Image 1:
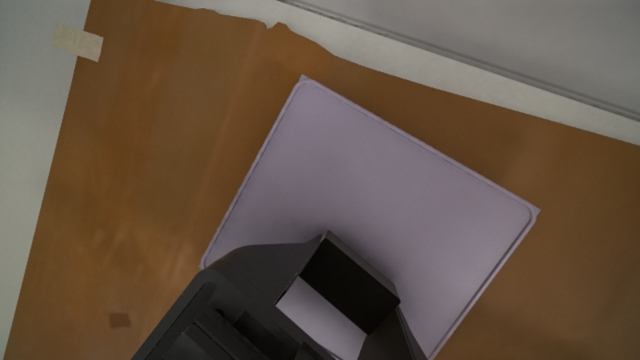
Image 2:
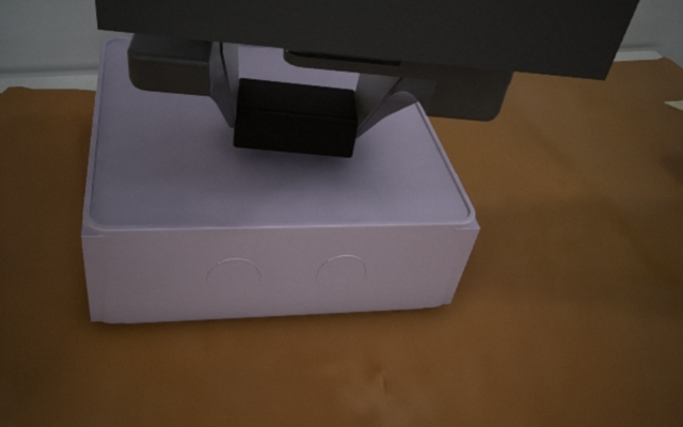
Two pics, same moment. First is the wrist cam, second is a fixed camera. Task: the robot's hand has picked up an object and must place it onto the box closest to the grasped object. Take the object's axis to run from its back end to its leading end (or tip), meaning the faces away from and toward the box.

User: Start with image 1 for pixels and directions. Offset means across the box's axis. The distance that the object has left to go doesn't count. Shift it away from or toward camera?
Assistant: Toward
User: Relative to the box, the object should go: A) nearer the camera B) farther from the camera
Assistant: A
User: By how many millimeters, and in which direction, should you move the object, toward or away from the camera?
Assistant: 17 mm toward the camera
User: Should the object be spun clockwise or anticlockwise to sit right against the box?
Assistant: anticlockwise
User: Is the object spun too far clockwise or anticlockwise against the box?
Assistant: clockwise
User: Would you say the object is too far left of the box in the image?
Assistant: Yes
